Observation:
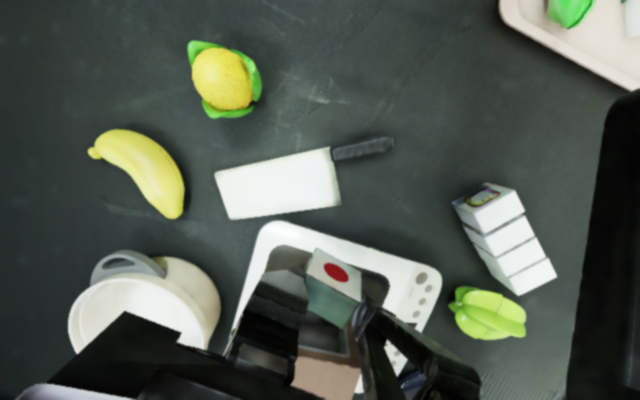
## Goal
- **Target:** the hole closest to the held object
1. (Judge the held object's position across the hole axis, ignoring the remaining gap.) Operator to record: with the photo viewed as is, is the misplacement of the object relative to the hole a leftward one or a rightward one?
Leftward
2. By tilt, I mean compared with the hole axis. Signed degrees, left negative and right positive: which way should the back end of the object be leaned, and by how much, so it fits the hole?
-13°
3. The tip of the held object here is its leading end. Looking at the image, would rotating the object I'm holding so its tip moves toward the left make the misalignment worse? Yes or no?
Yes
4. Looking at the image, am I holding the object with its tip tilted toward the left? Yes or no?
Yes
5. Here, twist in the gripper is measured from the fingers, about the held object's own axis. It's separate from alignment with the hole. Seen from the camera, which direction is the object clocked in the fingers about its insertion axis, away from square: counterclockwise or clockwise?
clockwise
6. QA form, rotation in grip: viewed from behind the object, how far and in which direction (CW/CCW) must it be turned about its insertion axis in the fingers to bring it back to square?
9° CCW
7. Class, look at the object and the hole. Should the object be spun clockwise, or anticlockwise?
anticlockwise
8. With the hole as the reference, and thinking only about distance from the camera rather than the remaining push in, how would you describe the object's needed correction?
Further from the camera
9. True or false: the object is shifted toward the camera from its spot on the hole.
True
